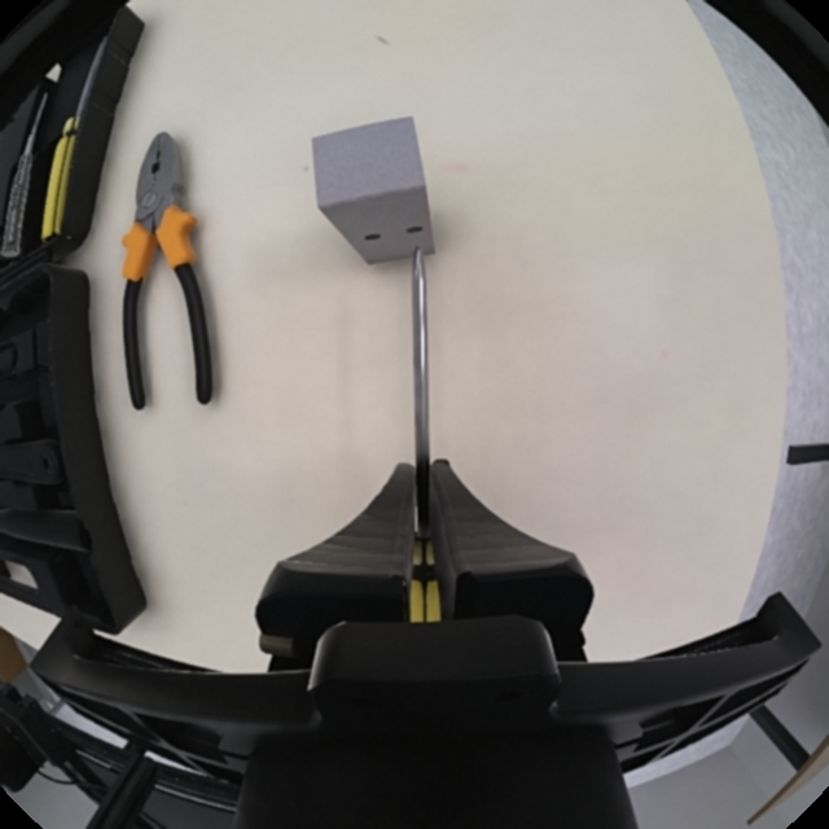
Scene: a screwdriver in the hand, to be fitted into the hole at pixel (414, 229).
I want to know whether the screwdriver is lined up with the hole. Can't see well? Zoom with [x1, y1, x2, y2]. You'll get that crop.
[300, 140, 500, 340]
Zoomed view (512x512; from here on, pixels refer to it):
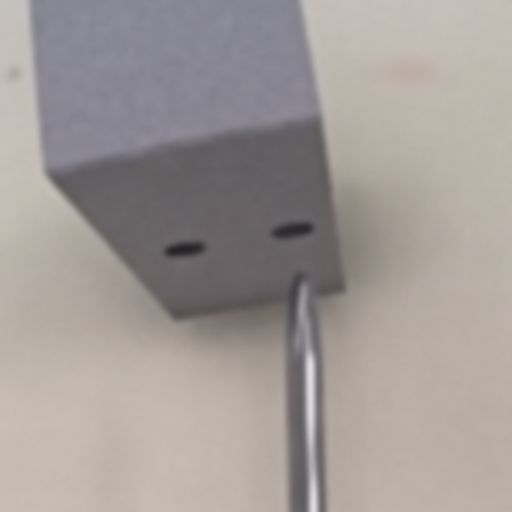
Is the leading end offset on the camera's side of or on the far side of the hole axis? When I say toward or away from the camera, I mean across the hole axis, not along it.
Camera's side
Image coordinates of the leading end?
(301, 274)
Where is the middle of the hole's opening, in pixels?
(293, 230)
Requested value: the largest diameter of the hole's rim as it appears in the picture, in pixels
45 px
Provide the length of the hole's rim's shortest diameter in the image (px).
15 px
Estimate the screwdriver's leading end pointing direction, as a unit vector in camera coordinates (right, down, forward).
[-0.02, -0.99, -0.13]
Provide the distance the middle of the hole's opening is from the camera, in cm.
13.6 cm
